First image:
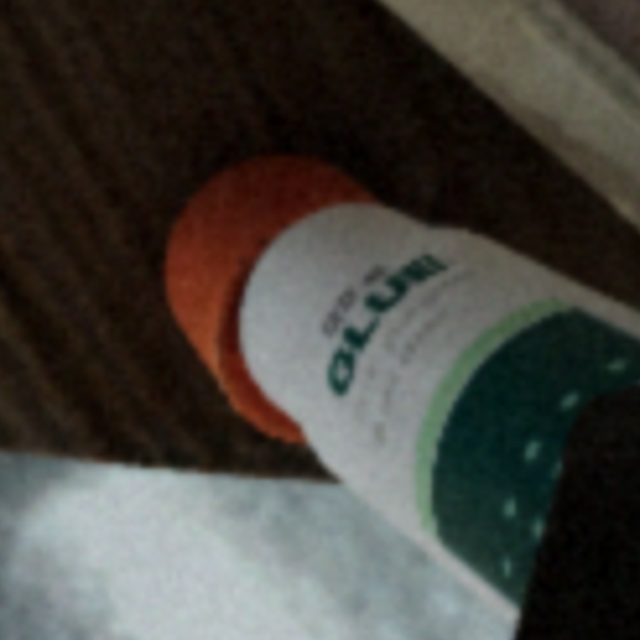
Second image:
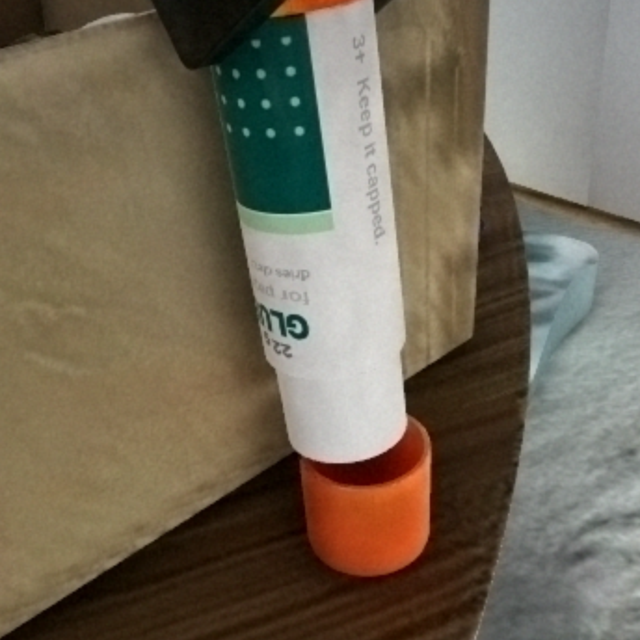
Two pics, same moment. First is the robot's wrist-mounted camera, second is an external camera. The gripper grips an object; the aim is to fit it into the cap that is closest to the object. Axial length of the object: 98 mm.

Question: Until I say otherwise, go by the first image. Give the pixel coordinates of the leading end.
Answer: (348, 314)

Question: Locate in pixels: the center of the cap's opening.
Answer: (335, 328)

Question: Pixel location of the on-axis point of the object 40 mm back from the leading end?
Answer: (522, 427)

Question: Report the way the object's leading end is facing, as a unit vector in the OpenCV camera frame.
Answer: [-0.48, -0.15, 0.87]

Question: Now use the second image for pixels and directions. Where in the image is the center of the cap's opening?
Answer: (364, 444)

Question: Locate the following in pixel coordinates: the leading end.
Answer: (347, 427)

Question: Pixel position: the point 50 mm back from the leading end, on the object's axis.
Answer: (312, 185)

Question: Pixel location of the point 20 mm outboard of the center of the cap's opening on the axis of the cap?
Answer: (360, 362)

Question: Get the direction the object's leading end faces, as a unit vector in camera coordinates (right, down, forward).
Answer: [0.12, 0.84, 0.52]

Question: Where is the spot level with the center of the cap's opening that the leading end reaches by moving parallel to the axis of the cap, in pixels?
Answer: (348, 444)

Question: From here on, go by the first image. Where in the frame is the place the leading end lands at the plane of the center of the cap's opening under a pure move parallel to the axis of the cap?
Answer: (335, 300)

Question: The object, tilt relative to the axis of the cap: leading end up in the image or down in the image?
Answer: Down

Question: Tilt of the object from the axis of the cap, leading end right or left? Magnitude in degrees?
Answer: Left, 5°

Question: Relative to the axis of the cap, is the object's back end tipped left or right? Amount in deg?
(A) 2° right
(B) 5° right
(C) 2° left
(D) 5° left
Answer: B

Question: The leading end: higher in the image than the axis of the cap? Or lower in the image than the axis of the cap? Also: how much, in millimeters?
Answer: Higher, 3.2 mm

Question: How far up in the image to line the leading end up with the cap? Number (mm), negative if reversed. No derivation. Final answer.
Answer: -3.2
